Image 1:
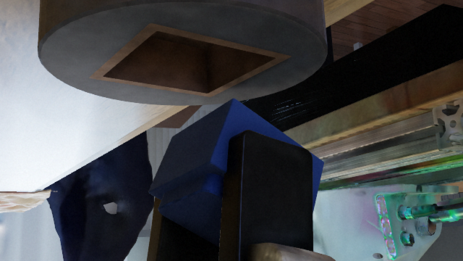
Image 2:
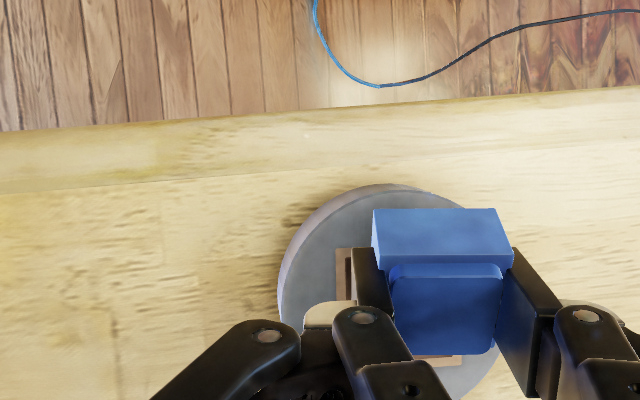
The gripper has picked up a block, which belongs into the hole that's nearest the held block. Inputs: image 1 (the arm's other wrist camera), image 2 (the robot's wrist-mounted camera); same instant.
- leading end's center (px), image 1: (245,148)
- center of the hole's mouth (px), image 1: (186,67)
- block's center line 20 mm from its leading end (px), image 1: (224,211)
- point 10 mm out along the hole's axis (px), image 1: (187,104)
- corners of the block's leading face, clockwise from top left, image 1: (171,136), (233,96), (325,162), (253,188)
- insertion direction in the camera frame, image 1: [-0.04, -0.97, 0.23]
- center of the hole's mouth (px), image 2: (399,308)
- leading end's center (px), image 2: (428,255)
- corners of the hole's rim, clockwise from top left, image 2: (345,257), (452,252), (452,356), (347,364)
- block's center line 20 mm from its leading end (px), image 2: (441,307)
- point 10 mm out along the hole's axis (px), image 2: (408,317)
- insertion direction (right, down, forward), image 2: [-0.12, -0.12, 0.99]
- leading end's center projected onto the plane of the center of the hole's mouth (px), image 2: (410,242)
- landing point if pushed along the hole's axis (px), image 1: (241,82)

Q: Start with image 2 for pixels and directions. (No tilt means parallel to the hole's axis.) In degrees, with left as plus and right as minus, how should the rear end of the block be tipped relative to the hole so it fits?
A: -5°

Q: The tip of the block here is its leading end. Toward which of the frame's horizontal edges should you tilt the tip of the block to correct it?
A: Toward the bottom edge

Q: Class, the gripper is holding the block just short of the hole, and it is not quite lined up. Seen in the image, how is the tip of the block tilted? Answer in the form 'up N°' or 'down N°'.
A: up 27°

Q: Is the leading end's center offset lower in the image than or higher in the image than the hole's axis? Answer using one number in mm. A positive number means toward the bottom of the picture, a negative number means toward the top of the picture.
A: -20

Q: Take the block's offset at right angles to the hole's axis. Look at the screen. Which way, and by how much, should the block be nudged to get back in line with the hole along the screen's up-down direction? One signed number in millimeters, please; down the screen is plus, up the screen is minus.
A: +20 mm

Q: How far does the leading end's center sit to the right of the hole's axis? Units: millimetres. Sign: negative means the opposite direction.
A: 3

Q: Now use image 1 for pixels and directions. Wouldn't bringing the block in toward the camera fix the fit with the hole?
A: Yes

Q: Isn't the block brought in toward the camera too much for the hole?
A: No
